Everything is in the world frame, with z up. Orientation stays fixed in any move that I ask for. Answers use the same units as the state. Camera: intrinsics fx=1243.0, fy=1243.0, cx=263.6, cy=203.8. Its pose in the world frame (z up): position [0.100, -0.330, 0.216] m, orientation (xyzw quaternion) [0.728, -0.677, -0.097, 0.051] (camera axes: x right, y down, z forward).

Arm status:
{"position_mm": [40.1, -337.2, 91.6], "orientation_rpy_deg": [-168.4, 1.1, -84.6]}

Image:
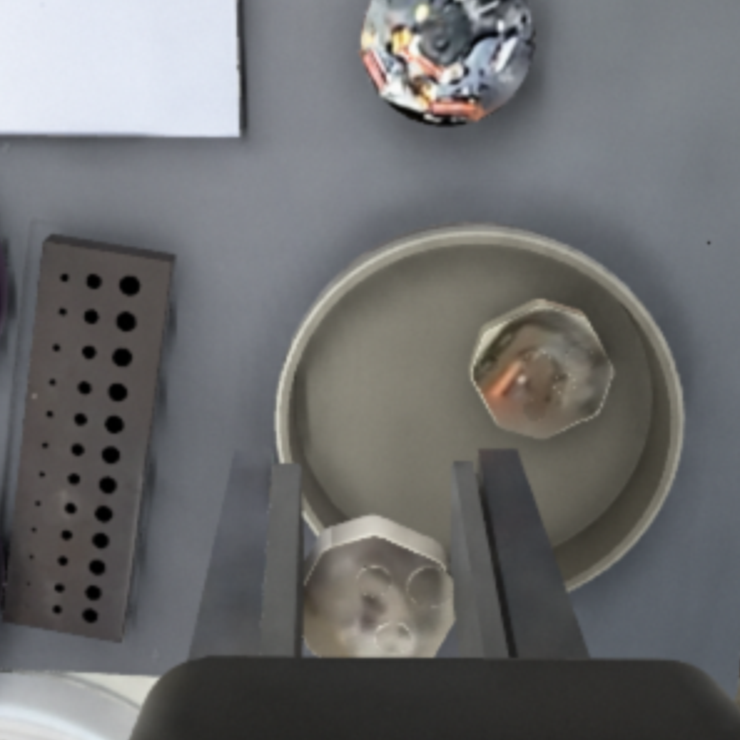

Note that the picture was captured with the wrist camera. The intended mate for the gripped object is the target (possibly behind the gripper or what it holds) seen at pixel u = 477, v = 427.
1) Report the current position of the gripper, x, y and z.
[40.1, -337.2, 91.6]
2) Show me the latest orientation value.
[-168.4, 1.1, -84.6]
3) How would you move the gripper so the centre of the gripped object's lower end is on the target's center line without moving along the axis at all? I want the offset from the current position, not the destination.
[-9.9, -19.3, 0.0]
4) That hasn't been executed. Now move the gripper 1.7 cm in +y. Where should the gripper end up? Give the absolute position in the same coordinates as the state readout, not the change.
[40.1, -320.2, 91.6]
